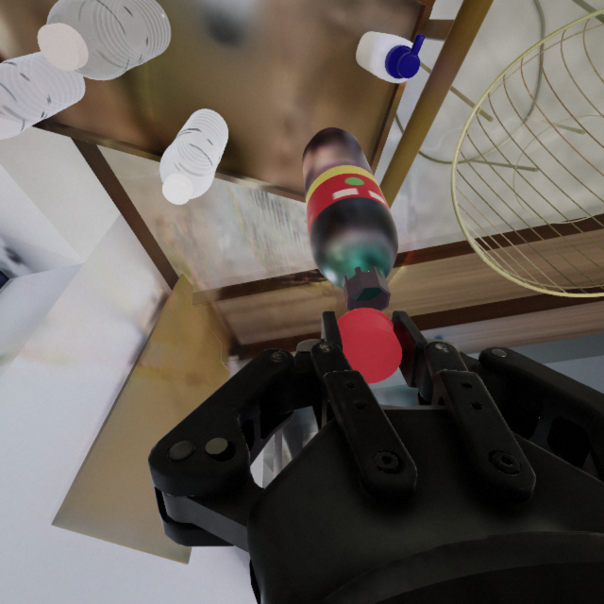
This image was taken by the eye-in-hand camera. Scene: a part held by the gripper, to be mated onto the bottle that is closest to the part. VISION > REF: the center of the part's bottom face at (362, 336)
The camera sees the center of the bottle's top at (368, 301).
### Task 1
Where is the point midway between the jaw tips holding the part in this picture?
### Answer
(362, 327)

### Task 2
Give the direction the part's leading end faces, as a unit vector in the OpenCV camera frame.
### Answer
[0.01, -0.39, 0.92]

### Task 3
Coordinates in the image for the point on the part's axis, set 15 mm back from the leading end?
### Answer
(368, 351)

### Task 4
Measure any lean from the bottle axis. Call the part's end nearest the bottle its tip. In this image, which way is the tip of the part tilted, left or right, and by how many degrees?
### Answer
Left, 3.5 degrees

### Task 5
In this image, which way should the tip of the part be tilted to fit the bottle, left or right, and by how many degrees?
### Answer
Right, 3.5 degrees

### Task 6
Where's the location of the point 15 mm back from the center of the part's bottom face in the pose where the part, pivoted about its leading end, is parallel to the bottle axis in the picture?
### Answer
(368, 360)

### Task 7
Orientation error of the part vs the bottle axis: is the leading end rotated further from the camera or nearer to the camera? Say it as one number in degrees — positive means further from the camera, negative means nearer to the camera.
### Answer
20.9

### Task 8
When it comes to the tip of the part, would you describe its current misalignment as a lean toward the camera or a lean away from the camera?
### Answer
Away

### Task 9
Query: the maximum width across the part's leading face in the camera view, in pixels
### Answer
64

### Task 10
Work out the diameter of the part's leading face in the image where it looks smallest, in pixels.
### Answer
55

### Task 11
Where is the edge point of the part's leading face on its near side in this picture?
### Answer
(354, 308)

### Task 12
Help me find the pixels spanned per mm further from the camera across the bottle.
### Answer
1.2

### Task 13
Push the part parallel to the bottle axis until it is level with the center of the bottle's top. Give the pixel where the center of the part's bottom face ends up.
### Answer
(354, 302)

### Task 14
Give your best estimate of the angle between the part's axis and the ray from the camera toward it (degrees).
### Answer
30.5
